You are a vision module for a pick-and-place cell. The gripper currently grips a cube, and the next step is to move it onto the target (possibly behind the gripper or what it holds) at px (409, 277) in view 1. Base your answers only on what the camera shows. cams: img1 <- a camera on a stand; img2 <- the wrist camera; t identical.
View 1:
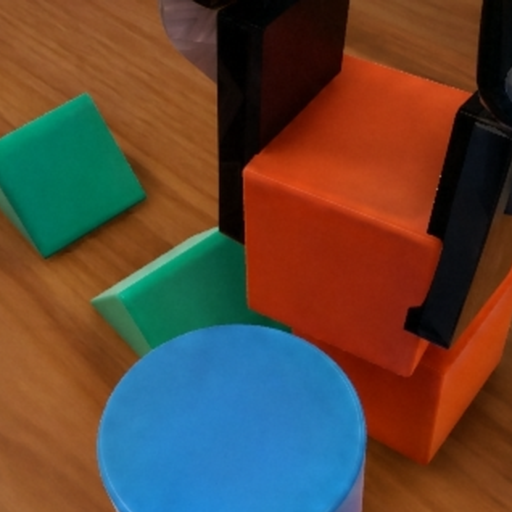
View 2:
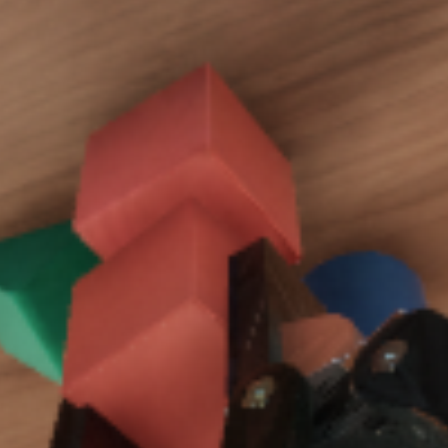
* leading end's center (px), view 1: (365, 280)
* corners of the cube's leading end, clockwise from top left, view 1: (329, 195), (481, 253), (408, 381), (245, 309)
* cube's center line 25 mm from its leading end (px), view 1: (382, 164)
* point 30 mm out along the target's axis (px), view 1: (425, 133)
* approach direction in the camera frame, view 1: [0.10, 0.56, 0.82]
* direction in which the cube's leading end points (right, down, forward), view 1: [0.04, 0.55, 0.84]
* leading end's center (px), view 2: (188, 288)
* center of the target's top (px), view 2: (188, 245)
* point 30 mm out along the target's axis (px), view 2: (187, 365)
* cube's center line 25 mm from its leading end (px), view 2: (191, 382)
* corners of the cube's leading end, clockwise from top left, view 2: (71, 282), (192, 190), (303, 292), (184, 375)
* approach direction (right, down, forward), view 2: [-0.02, -0.46, 0.89]
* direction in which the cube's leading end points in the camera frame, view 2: [-0.05, -0.42, 0.91]
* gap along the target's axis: 2 mm
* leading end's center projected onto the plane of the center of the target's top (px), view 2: (188, 280)
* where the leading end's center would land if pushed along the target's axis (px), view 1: (365, 290)
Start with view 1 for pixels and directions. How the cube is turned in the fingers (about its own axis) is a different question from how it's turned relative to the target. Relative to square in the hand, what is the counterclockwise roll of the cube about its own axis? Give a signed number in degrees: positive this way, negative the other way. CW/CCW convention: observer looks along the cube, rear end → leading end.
5
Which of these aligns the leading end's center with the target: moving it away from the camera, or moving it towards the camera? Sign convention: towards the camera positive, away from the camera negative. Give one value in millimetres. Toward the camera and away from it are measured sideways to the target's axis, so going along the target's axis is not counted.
-3
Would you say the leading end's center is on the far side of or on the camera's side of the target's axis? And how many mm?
camera's side, 3 mm
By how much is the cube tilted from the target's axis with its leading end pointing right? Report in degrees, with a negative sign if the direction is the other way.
-4
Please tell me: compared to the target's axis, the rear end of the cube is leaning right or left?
right
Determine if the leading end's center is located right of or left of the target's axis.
left
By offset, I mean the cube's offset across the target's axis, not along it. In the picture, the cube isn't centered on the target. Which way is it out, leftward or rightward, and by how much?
Leftward, 7 mm
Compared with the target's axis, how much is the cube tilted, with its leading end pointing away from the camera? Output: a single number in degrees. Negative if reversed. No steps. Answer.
0
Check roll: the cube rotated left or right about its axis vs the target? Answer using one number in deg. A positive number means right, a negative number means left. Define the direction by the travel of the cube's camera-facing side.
6
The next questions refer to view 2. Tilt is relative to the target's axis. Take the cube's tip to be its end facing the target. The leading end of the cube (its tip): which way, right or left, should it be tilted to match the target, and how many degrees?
Right, 2°
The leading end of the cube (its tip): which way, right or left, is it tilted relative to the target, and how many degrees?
Left, 2°
